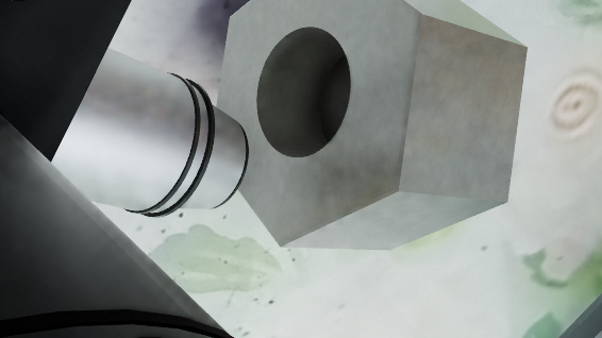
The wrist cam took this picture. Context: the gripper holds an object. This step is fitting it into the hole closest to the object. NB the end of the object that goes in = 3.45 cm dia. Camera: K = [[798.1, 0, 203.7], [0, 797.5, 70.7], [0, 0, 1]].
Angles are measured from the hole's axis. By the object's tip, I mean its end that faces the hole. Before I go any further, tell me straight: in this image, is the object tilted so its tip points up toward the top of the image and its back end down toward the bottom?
No
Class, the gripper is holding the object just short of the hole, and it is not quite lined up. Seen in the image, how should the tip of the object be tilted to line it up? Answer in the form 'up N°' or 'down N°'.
up 9°
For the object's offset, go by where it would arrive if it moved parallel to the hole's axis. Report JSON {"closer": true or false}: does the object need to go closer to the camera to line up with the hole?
{"closer": true}
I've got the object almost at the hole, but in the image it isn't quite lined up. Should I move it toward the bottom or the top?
top
